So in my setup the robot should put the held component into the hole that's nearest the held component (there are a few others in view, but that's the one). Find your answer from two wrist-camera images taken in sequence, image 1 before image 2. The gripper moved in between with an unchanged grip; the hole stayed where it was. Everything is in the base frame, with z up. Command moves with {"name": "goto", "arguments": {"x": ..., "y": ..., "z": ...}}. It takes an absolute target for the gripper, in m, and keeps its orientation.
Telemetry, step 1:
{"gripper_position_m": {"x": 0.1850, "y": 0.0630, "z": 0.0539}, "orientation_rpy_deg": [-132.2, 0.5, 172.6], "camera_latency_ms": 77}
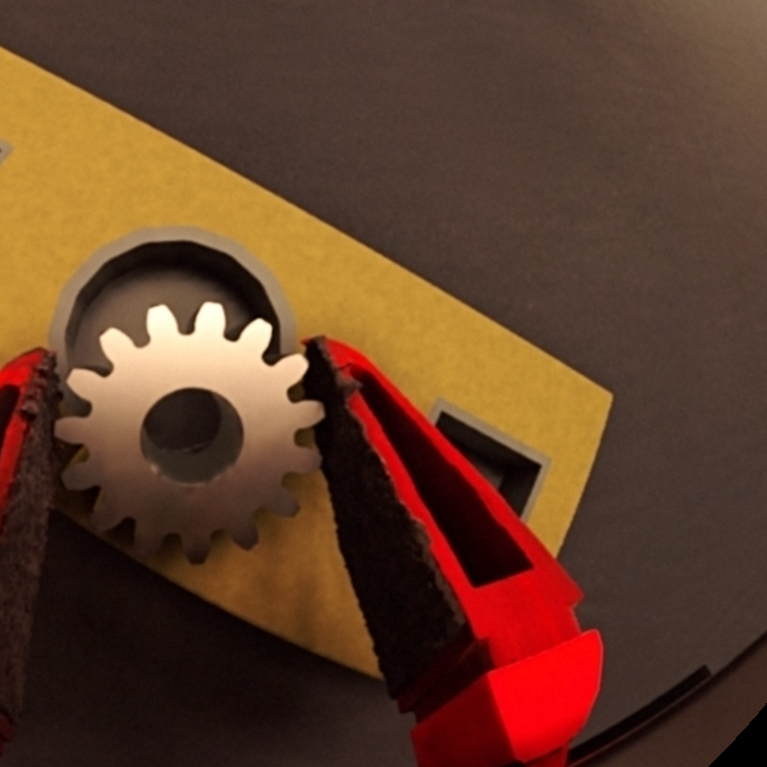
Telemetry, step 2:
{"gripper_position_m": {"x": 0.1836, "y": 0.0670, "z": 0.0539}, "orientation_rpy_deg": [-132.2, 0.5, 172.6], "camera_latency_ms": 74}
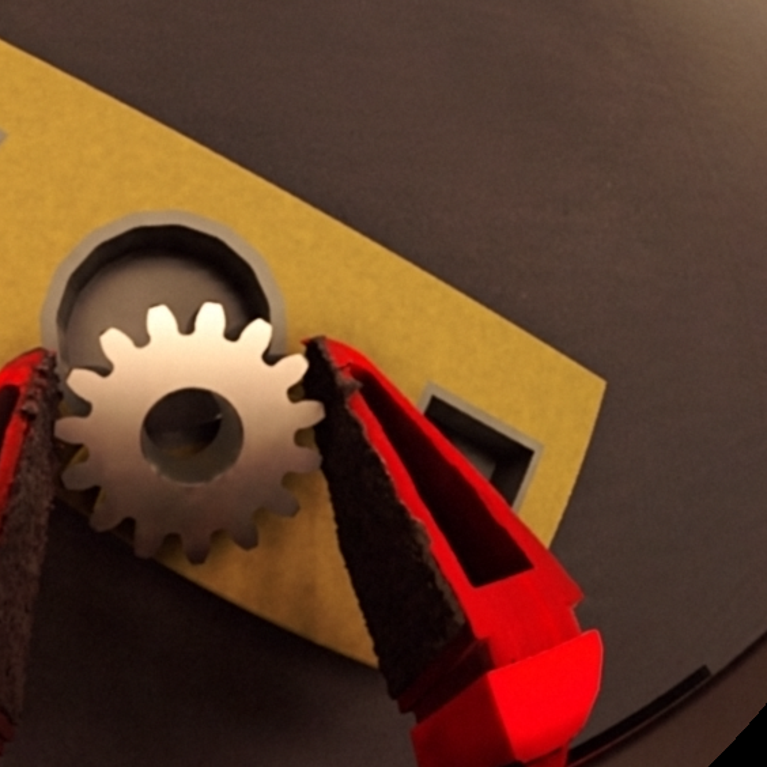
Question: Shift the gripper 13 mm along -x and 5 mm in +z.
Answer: {"name": "goto", "arguments": {"x": 0.1706, "y": 0.0670, "z": 0.0589}}
